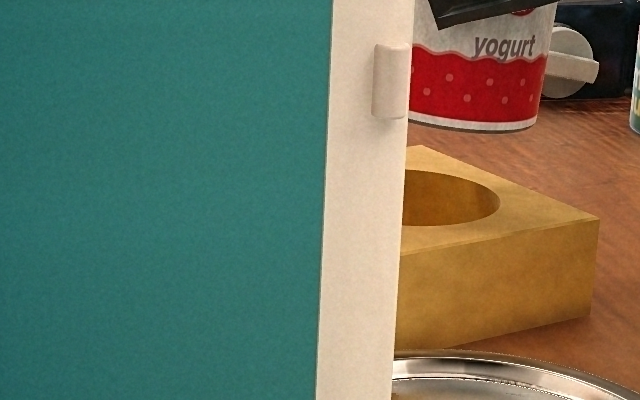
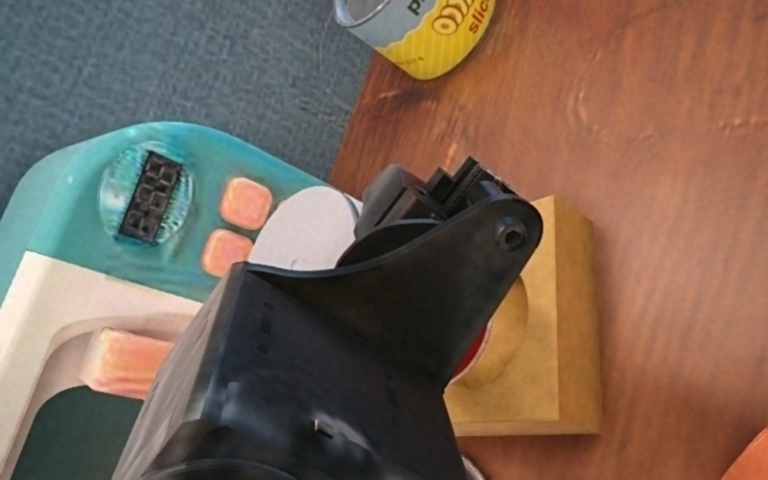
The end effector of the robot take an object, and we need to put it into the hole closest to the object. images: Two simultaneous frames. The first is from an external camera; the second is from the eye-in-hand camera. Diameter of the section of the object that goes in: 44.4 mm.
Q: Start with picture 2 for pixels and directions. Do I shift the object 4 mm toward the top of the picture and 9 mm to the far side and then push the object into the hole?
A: No. Tilt the object's tail end 5° to the far side, pivoting on its leading end. Then make that move, and slide it straight in.
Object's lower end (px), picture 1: (449, 110)
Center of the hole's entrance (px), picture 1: (405, 195)
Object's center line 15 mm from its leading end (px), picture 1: (458, 53)
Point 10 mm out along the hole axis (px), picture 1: (407, 159)
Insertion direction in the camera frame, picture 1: [-0.04, 0.95, 0.30]
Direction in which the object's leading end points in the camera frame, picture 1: [-0.13, 0.95, 0.29]
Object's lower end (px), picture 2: (436, 319)
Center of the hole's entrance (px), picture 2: (469, 318)
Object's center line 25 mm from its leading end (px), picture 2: (384, 300)
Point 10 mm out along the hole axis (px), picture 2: (451, 311)
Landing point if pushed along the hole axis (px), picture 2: (483, 337)
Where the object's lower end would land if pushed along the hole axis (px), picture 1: (442, 200)
